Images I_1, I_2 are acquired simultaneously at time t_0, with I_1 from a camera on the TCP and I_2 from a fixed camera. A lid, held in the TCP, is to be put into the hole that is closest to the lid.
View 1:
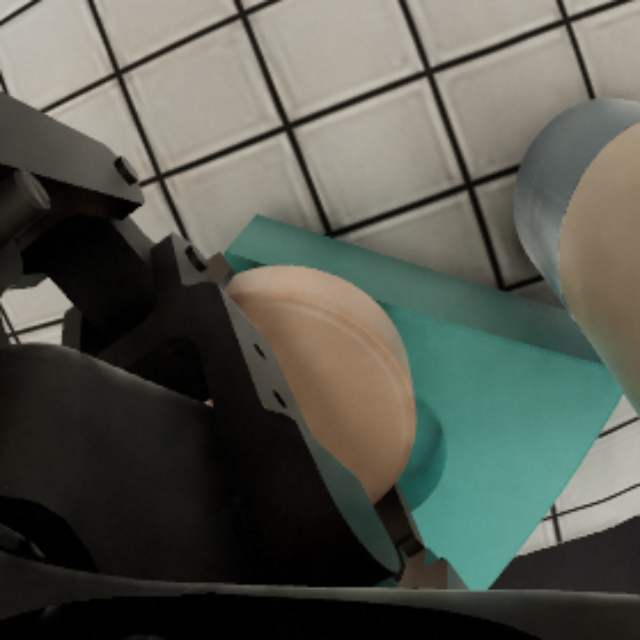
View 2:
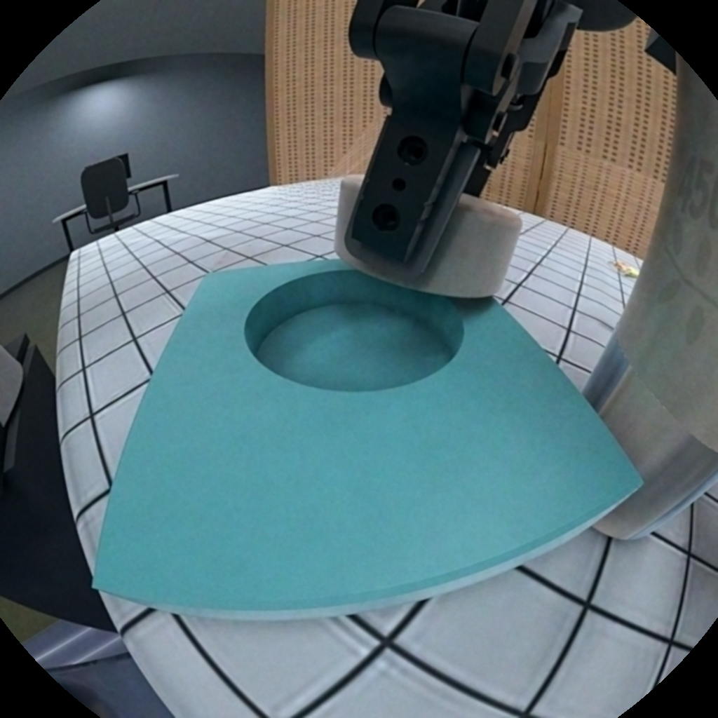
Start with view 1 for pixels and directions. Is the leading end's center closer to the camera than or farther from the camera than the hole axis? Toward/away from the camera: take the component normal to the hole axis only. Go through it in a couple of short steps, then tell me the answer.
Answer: View 1: leading end at [287, 381], hole at [334, 458]
View 2: leading end at [419, 258], hole at [354, 312]
Let g be the gap along the axis, d the offset away from view 1's camera, and s the offset to the right in view 1
s ≈ -17.5 mm
In view 1 it looks -18.6 mm out along the axis: 0.64 g + 0.76 d + 0.06 s = -18.6
In view 2 it looks 20.7 mm out along the axis: 0.86 g - 0.15 d - 0.49 s = 20.7
Solving: g = 8.8 mm, d = -30.5 mm
=> closer
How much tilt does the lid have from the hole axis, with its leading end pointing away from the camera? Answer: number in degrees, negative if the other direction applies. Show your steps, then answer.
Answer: Leading end at [287, 381]
10 mm back along its center line: [282, 398]
If it were straight, that would be at [281, 402]
The difference has a component of 4.0 px closer to the camera
At about 3.24 px/mm, that's 4.0 / 3.24 = 1.2 mm
Its rear end leans asin(1.2 / 10) = 7° that way, so its leading end points farther from the camera
=> 7
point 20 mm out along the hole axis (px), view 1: [327, 503]
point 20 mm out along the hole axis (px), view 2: [354, 250]
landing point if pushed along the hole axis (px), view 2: [417, 279]
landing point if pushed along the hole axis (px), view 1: [292, 365]
